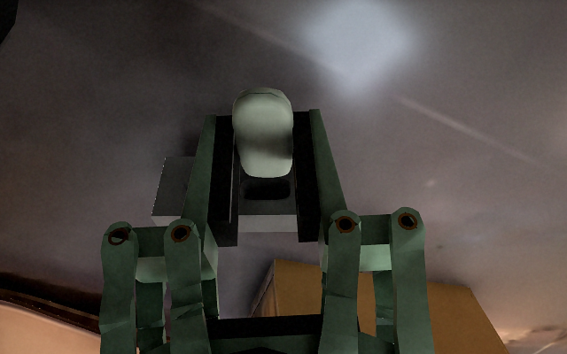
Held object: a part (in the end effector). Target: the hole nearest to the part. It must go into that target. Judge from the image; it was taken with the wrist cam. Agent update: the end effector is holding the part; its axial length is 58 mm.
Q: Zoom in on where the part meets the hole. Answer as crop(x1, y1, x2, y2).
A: crop(170, 70, 360, 260)
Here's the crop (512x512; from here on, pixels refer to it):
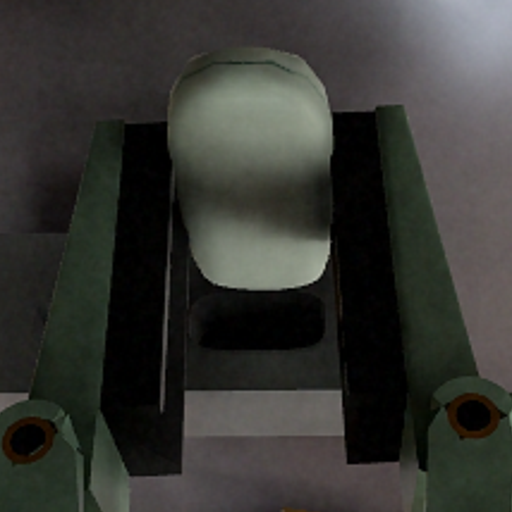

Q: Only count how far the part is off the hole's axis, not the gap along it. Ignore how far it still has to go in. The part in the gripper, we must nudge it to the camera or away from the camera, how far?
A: To the camera, 4.2 mm.

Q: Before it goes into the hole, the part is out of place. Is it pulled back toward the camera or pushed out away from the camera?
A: Pushed out

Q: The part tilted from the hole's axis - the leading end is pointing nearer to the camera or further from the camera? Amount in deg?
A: 4 degrees further

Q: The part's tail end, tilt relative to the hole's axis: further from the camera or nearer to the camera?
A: nearer
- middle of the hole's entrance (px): (257, 320)
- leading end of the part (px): (265, 281)
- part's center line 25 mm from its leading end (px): (257, 203)
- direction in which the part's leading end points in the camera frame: [0.01, 0.51, 0.86]
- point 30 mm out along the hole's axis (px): (244, 222)
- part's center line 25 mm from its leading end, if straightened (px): (255, 195)
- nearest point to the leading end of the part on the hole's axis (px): (254, 301)
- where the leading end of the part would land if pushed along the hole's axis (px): (267, 300)
